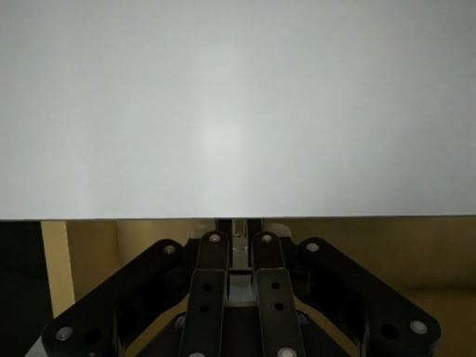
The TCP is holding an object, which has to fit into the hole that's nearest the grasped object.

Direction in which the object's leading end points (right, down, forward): [0.00, 0.93, 0.38]

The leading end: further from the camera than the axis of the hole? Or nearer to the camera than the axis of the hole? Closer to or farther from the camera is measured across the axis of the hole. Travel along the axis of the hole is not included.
Further

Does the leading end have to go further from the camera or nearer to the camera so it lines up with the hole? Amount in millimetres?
2.7 mm nearer

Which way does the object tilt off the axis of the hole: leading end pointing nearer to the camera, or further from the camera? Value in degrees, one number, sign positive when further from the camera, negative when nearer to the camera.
9

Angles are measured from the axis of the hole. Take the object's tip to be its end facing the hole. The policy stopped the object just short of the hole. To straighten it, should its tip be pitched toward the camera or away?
Its tip should be pitched toward the camera.
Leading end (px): (239,251)
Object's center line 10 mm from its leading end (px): (239,236)
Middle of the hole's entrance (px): (240,272)
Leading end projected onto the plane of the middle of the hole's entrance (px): (239,270)
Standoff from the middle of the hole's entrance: 11.0 mm
